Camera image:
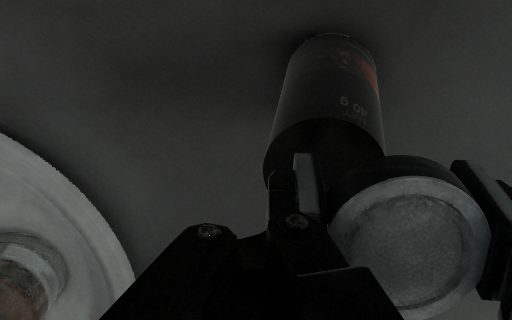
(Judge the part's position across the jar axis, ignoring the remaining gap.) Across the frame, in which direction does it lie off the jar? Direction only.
right
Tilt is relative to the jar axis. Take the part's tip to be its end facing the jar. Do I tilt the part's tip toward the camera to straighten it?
Yes.
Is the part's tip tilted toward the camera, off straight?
No.
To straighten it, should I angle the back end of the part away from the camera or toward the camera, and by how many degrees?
Away from the camera, 4 degrees
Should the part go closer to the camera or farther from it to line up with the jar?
Farther
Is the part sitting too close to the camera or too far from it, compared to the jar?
Too close
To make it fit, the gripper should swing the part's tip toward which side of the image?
Right
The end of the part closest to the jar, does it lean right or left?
It leans left.
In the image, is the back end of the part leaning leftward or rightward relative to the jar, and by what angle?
Rightward, 9°
